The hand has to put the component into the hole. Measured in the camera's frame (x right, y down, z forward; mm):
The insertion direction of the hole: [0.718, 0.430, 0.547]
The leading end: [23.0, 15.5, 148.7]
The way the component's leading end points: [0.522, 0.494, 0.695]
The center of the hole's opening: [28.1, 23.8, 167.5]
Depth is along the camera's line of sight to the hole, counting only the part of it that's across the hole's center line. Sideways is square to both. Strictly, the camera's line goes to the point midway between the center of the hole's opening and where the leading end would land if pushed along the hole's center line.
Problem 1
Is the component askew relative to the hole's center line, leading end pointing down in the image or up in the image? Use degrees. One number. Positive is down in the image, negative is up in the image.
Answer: +9
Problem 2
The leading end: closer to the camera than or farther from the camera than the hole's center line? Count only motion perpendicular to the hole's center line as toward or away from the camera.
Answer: Closer
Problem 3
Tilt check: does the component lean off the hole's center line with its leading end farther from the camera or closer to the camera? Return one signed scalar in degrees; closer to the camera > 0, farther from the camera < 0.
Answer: -12
